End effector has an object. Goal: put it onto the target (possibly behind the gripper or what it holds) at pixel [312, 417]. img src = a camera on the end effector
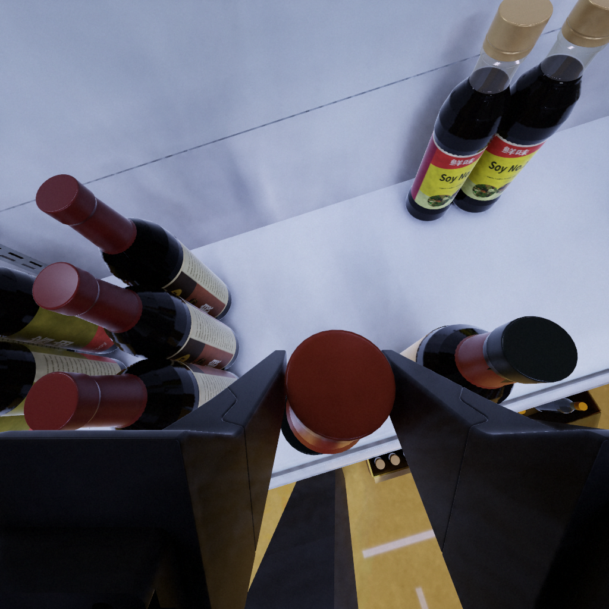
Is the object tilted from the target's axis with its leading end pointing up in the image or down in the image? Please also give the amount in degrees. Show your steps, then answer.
Leading end at (327, 407)
50 mm back along its center line: (337, 382)
If it were straight, that would be at (322, 416)
The difference has a component of 33.9 px up in the image
At about 3.39 px/mm, that's 33.9 / 3.39 = 10.0 mm
Its back end leans asin(10.0 / 50) = 12° that way, so its leading end points down in the image
So: 12° down
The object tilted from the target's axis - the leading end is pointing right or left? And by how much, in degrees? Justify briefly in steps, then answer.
Leading end at (327, 407)
50 mm back along its center line: (337, 382)
If it were straight, that would be at (322, 416)
The difference has a component of 16.0 px right
At about 3.23 px/mm, that's 16.0 / 3.23 = 5.0 mm
Its back end leans asin(5.0 / 50) = 6° that way, so its leading end points left
So: 6° left
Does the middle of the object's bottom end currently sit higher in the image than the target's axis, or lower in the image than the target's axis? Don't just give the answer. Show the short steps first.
Leading end at (327, 407), target at (312, 417)
Gap along the axis ≈ 6.8 mm
Pushed straight on, it lands at (327, 407)
Its miss has a component of 10.9 px up in the image
Scale that way ≈ 2.17 px/mm
Offset = 10.9 / 2.17 = 5.0 mm
So: higher
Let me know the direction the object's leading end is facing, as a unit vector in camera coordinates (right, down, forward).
[0.00, 0.47, 0.88]
